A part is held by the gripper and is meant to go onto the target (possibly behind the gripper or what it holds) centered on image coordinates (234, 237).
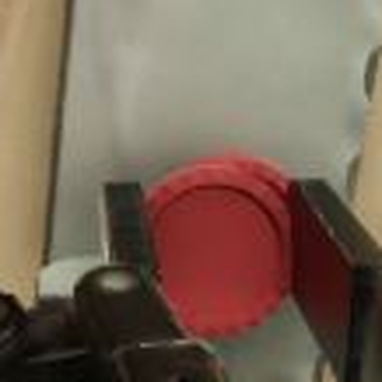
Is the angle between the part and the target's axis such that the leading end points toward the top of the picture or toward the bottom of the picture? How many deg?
12° down

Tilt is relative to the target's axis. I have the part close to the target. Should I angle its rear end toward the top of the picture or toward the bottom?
Bottom
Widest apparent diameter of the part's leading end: 166 px
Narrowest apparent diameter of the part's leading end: 163 px
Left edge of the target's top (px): [154, 240]
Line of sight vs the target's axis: 27°
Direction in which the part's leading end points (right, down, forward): [0.00, -0.05, 1.00]
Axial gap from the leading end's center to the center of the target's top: 5.5 mm
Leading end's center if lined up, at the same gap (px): [242, 247]
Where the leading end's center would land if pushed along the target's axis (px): [201, 237]
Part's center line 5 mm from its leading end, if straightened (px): [215, 257]
